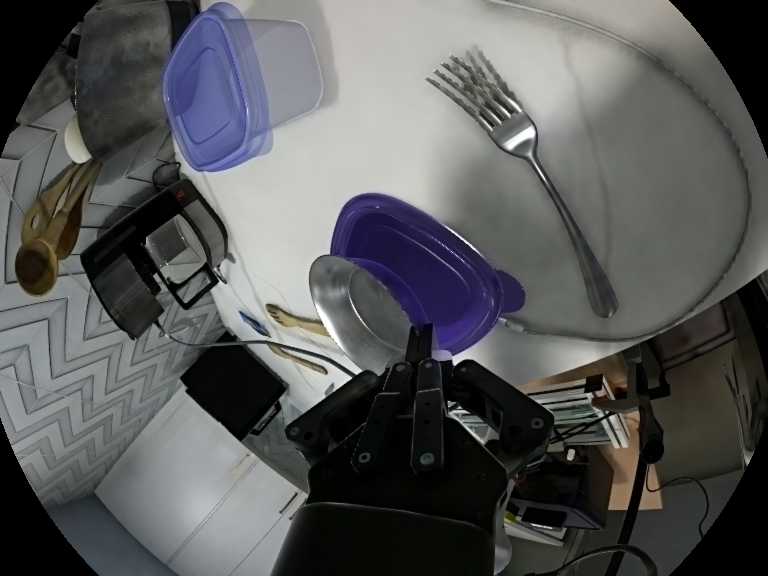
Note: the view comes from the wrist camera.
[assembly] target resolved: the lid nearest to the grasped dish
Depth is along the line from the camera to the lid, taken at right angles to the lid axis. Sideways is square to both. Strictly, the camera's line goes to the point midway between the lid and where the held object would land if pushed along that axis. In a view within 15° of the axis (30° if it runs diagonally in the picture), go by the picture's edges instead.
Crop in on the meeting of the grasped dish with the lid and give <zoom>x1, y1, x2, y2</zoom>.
<zoom>260, 90, 610, 440</zoom>
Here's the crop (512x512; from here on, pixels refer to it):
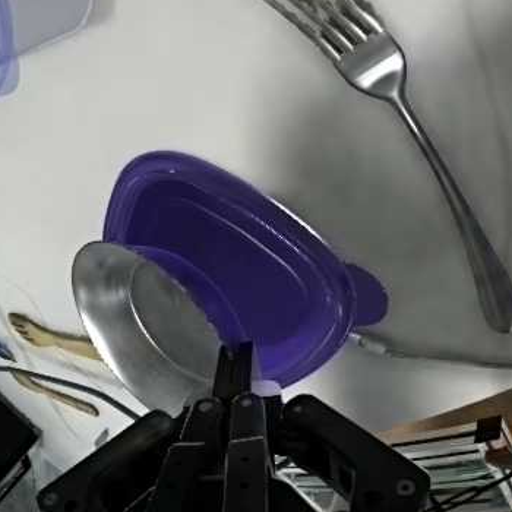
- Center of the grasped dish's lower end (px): [183, 322]
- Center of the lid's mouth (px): [202, 300]
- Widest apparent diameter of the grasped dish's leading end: 166 px
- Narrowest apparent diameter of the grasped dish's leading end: 87 px
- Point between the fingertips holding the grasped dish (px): [242, 360]
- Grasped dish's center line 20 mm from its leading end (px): [159, 342]
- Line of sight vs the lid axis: 54°
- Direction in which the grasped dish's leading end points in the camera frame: [0.67, -0.49, 0.56]
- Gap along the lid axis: 26.1 mm
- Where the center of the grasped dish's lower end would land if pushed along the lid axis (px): [205, 294]
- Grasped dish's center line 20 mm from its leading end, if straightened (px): [163, 346]
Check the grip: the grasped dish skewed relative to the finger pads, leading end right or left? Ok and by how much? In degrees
33° right
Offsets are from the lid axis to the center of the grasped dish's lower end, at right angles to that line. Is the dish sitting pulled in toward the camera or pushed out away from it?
Pulled in toward the camera, 6.4 mm.
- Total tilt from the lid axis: 11°
